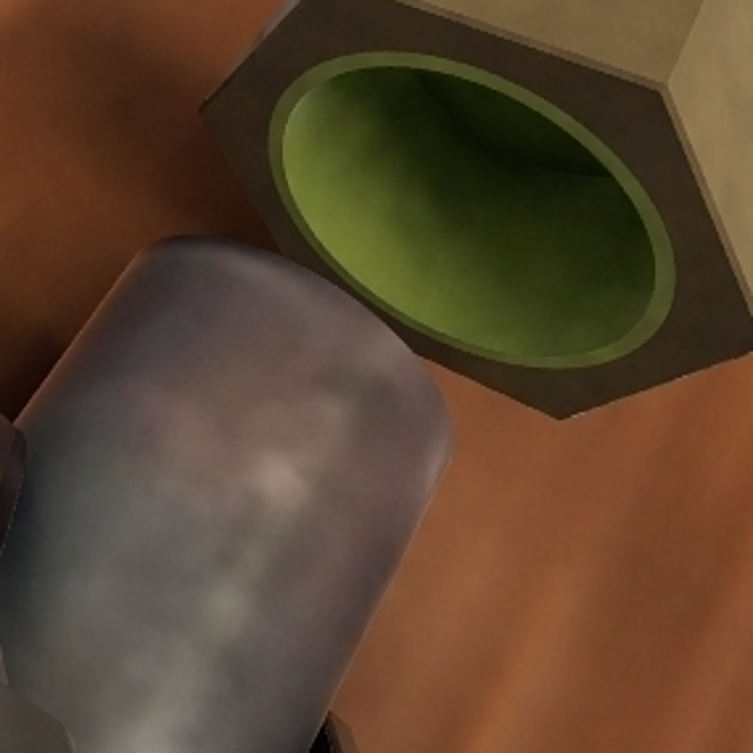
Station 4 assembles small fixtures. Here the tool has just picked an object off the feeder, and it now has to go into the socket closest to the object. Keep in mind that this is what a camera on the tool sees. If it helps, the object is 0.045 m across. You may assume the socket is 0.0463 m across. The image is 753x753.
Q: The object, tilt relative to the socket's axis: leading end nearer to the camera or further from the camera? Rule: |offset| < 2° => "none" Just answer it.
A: none
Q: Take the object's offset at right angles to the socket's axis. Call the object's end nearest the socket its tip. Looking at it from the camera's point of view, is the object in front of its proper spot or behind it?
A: behind
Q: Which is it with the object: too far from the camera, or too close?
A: Too far from the camera, 19.2 mm.
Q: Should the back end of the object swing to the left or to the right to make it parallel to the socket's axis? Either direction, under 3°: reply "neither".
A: neither
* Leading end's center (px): (281,366)
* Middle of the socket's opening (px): (455,219)
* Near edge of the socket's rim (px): (527,105)
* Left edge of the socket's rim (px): (287,120)
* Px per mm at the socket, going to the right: 8.7
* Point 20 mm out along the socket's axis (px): (384,347)
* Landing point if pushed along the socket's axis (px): (347,259)
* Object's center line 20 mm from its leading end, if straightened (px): (198,503)
